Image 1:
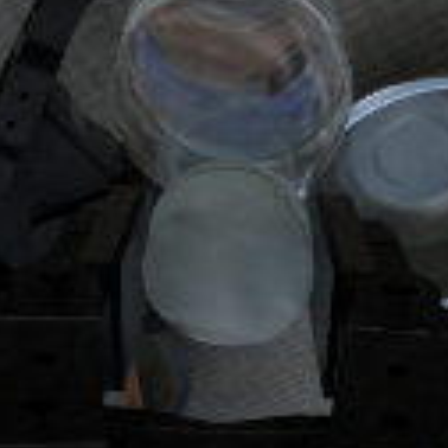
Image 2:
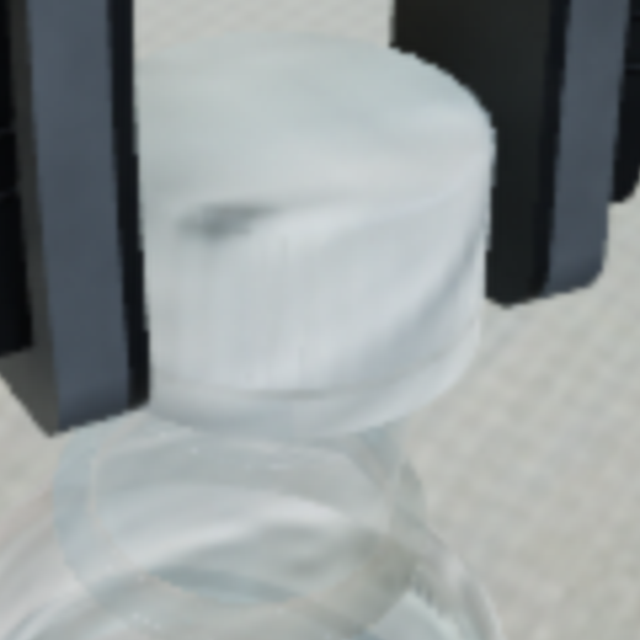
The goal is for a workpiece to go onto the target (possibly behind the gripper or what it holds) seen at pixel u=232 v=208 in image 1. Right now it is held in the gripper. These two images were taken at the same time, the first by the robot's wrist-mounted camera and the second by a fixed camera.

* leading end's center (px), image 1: [230, 234]
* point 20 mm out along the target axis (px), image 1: [233, 278]
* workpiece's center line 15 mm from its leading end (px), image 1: [226, 275]
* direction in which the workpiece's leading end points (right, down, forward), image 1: [0.02, -0.30, 0.95]
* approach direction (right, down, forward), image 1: [-0.02, -0.46, 0.89]
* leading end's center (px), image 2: [277, 316]
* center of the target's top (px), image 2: [262, 350]
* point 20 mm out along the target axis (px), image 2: [299, 133]
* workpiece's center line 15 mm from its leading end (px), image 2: [281, 132]
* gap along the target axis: 5 mm
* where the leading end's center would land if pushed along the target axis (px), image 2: [268, 369]
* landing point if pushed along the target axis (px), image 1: [230, 217]
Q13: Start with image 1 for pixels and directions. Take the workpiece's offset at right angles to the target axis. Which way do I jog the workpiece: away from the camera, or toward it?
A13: toward
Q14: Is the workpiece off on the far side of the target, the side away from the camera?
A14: Yes
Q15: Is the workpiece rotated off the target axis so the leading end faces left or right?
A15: right
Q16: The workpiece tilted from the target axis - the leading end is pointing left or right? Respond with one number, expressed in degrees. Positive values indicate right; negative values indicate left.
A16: 2.5
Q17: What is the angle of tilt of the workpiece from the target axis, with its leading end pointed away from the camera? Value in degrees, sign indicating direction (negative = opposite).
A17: 10.1
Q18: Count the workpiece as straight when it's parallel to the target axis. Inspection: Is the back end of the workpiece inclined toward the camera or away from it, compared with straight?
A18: The back end is inclined 10.1° toward the camera.
